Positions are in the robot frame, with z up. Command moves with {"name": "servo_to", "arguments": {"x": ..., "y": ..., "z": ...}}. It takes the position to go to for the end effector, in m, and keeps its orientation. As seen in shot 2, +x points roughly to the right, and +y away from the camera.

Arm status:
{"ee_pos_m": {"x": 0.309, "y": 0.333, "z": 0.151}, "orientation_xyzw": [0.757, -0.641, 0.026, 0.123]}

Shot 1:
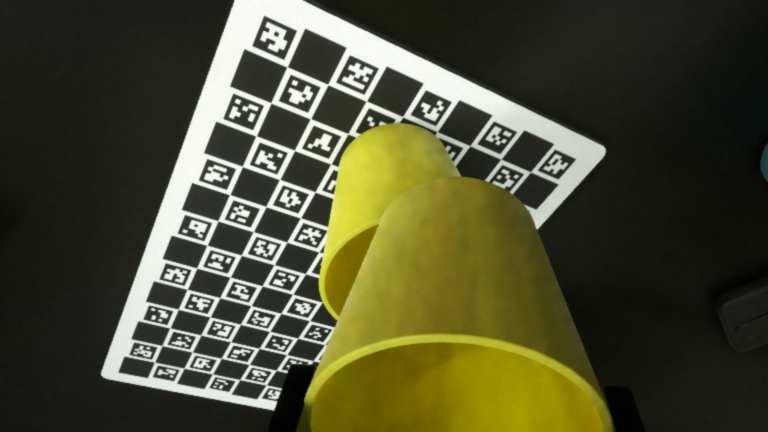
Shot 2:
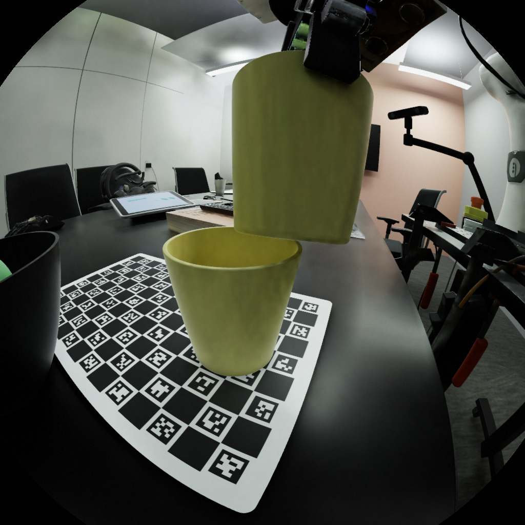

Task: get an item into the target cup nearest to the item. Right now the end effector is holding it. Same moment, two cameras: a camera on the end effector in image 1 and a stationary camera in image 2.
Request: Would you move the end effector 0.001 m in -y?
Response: {"name": "servo_to", "arguments": {"x": 0.309, "y": 0.332, "z": 0.151}}
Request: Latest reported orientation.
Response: [0.757, -0.641, 0.026, 0.123]
